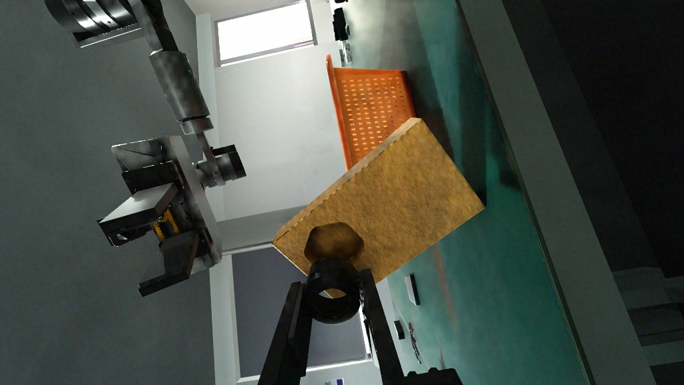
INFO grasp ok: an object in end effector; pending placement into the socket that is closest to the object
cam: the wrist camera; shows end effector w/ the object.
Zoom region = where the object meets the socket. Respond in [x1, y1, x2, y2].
[240, 180, 400, 340]
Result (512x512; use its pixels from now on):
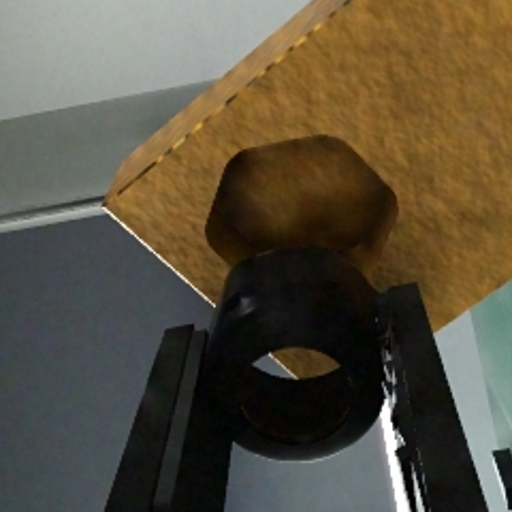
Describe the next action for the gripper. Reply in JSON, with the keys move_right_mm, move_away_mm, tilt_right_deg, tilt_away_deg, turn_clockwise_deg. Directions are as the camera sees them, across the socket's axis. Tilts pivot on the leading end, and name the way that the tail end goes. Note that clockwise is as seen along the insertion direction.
{"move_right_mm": 0.3, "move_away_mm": -20.1, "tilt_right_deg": 0, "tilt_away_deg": 4, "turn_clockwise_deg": 0}
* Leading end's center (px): (297, 316)
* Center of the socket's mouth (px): (301, 220)
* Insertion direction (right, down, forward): [-0.02, -0.33, 0.94]
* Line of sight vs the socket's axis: 33°
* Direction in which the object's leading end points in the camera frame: [-0.02, -0.27, 0.96]
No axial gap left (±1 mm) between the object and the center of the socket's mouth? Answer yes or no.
No
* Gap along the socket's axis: 9.1 mm
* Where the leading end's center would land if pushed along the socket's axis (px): (298, 291)
